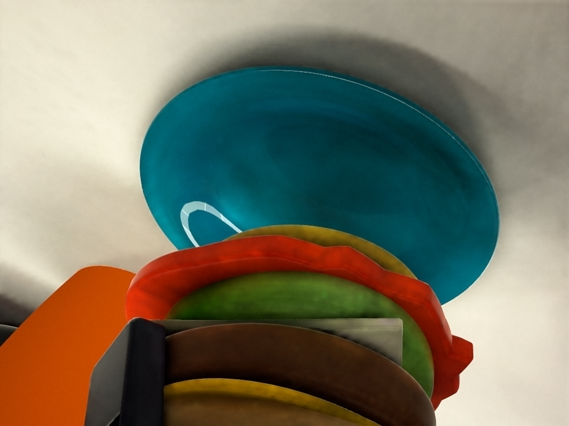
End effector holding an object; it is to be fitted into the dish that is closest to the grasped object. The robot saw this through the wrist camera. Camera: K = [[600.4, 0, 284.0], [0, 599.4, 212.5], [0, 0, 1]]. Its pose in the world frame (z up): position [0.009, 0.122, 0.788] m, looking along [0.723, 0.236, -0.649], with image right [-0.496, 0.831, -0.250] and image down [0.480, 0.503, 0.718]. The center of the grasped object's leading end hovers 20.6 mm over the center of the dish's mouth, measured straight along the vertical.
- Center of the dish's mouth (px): (308, 221)
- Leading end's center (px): (307, 296)
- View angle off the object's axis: 56°
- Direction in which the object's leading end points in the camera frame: [0.17, -0.73, 0.66]
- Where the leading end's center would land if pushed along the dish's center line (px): (324, 237)

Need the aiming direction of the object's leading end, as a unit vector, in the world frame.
[0.05, -0.07, -1.00]

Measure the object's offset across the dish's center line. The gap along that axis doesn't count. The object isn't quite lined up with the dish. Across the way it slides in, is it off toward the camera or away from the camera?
away

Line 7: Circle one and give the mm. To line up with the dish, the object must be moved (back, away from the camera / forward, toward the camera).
Forward, toward the camera, 5 mm

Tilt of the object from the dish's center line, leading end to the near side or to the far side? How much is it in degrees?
Far side, 1°

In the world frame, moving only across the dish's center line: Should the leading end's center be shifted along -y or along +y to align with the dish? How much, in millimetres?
-y, 7 mm

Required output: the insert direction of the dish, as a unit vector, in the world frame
[0.00, 0.00, -1.00]

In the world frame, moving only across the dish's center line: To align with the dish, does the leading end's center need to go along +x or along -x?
-x

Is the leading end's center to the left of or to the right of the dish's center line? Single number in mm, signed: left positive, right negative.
-5

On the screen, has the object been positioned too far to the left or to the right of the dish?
It has been positioned too far to the right.

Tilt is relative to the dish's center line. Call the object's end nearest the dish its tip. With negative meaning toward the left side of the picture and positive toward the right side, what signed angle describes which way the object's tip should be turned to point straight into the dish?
+5°
